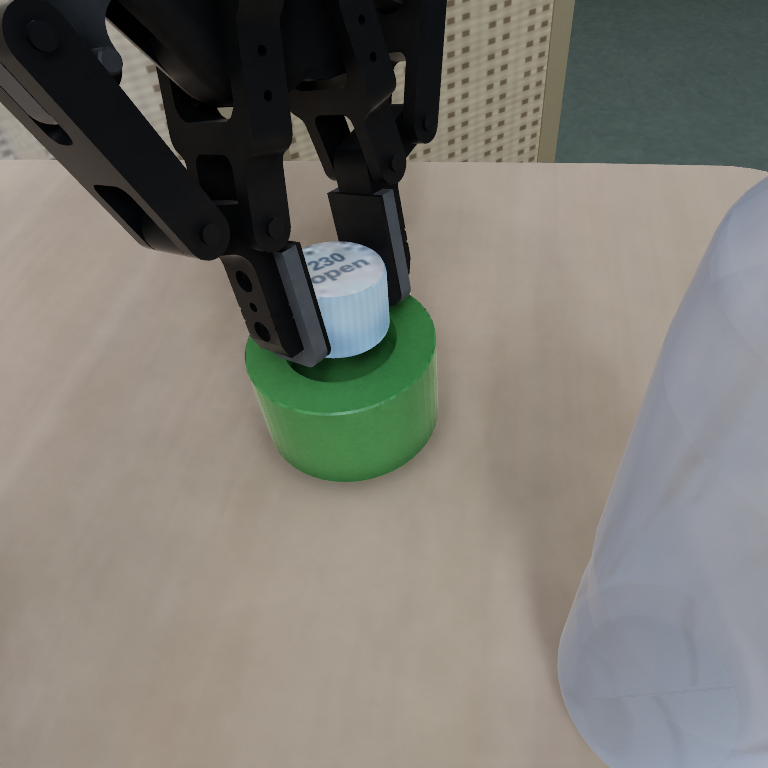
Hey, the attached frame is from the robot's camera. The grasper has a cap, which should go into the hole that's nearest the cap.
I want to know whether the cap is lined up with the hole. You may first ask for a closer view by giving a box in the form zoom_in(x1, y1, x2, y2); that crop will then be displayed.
zoom_in(220, 200, 420, 400)
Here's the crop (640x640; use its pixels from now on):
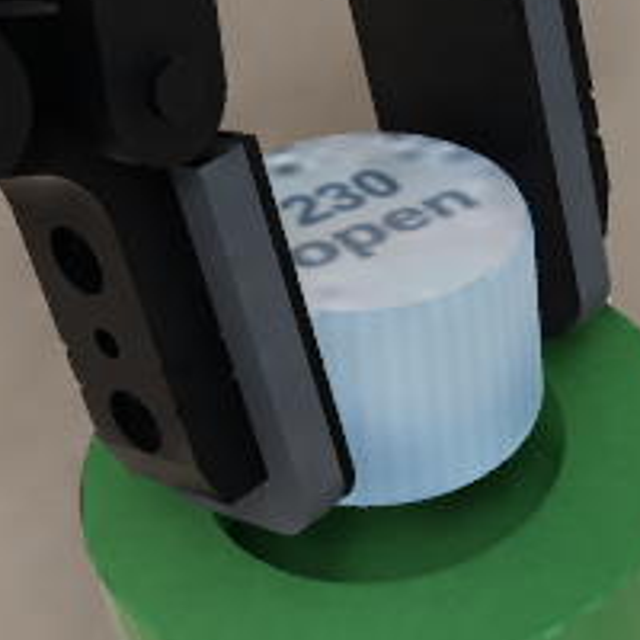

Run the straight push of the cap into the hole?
No. Tilt the cap's top 4.6 degrees left and 4.8 degrees to the near side, pivoting on its lower end. Then slide it straight in.
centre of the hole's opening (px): (382, 446)
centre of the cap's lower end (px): (377, 402)
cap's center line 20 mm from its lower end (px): (362, 236)
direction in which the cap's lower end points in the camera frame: [0.02, 0.73, 0.68]
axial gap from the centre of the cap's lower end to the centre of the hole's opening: 5 mm
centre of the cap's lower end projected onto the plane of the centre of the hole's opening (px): (384, 439)
